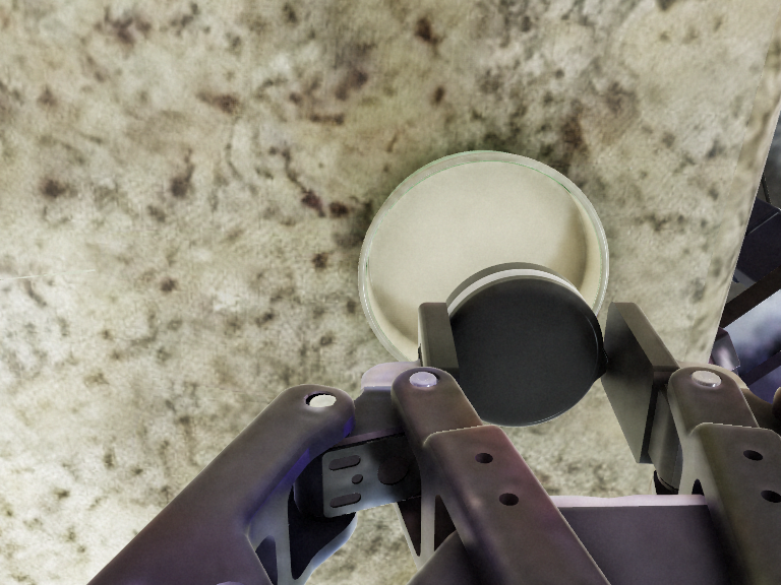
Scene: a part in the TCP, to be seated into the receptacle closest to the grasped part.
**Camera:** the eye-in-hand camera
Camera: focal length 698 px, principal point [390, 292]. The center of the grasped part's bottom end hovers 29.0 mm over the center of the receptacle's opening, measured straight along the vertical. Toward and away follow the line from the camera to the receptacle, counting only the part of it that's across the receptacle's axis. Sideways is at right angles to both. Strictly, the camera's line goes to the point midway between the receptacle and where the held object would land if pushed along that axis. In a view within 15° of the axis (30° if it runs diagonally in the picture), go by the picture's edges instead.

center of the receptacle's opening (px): [483, 279]
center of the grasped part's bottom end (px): [511, 334]
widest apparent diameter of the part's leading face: 157 px
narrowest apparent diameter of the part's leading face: 138 px
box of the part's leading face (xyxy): [434, 261, 589, 401]
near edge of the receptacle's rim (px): [440, 170]
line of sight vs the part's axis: 27.5°
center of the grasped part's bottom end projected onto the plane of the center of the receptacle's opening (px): [494, 292]
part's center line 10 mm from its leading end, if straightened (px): [518, 351]

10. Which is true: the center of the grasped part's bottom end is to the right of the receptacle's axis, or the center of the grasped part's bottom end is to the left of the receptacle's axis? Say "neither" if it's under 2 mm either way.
neither

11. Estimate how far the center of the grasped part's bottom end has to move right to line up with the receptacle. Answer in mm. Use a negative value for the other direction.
-1.6

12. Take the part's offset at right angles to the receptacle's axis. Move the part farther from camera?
No

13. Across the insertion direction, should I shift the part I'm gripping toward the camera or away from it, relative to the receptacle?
I should shift it toward the camera.
